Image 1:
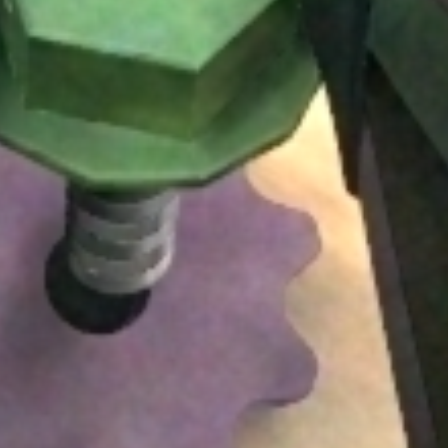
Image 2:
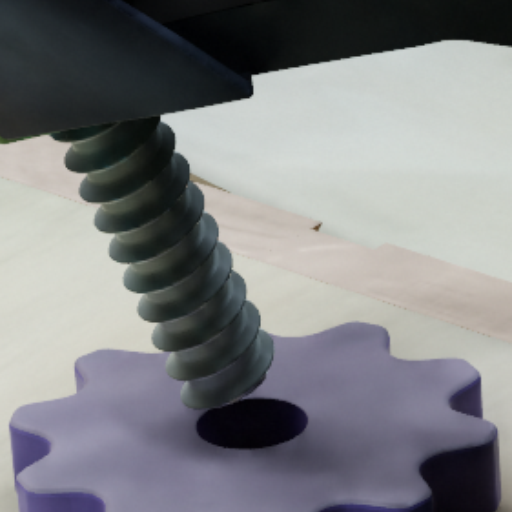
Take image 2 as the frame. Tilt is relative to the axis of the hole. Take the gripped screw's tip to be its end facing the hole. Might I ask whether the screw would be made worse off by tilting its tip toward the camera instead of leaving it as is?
No

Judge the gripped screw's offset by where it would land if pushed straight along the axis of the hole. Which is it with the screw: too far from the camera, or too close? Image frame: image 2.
Too far from the camera, 1.2 mm.

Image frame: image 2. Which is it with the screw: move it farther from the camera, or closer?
Move it closer to the camera, 1.2 mm.

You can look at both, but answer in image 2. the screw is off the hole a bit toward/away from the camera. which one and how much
away, 1.2 mm

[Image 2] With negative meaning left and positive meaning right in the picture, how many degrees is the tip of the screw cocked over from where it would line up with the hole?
18°

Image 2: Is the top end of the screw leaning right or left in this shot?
Left.

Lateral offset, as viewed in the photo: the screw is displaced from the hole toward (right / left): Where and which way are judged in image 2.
Left
